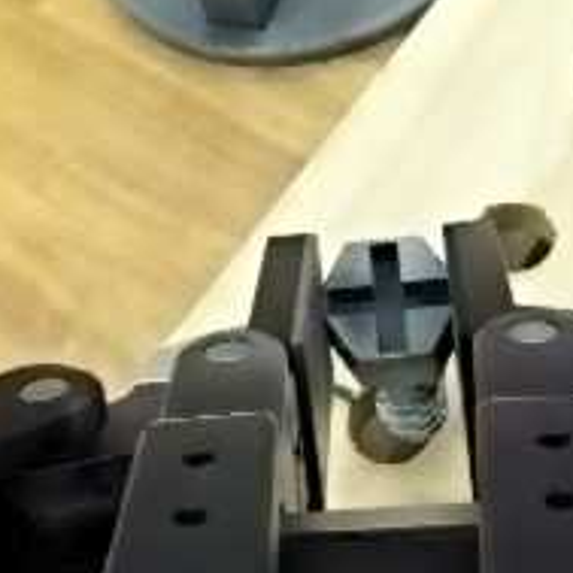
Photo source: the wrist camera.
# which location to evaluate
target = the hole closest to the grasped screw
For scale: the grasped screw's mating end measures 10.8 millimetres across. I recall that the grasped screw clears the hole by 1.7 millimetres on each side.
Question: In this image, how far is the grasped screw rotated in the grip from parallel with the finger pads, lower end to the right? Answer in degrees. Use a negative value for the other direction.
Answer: 1

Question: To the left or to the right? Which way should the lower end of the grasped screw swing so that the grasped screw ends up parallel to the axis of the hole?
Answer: right

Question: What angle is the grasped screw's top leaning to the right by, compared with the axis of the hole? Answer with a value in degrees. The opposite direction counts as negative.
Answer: 2

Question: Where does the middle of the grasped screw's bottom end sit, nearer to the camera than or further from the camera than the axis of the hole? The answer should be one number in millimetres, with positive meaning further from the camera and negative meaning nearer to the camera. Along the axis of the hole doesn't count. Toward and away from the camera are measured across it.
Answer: -2

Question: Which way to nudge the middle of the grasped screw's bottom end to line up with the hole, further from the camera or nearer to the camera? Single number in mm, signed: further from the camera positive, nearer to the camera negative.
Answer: 2

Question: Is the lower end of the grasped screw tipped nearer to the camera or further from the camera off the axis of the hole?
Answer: further

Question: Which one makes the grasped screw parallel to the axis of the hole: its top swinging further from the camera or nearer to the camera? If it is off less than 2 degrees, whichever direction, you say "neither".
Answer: further

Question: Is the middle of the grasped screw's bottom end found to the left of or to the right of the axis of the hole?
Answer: right

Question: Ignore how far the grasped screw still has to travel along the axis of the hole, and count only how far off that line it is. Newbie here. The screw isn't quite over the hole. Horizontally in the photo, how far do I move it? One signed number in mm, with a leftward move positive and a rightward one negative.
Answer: +4 mm

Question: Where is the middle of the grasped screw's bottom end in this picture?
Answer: (416, 421)

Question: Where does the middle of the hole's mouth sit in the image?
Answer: (390, 421)

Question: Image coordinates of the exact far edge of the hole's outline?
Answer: (376, 383)

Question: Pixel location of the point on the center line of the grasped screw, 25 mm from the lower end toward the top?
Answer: (404, 367)

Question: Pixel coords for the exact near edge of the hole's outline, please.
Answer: (405, 460)

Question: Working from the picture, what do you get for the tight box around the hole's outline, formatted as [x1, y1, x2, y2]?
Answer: [347, 381, 434, 462]

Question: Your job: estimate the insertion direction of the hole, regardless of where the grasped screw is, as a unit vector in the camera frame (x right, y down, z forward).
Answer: [0.27, 0.58, 0.77]

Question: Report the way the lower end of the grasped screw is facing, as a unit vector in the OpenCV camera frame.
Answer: [0.20, 0.51, 0.84]

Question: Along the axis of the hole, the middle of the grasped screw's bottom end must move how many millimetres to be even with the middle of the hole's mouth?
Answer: 2 mm

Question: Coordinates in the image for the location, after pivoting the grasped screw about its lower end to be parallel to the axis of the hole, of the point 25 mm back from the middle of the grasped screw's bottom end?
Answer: (391, 352)

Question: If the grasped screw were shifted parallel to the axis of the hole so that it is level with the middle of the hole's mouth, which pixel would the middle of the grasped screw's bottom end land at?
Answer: (418, 426)

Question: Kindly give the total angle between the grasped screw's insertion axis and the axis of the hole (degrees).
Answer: 7 degrees
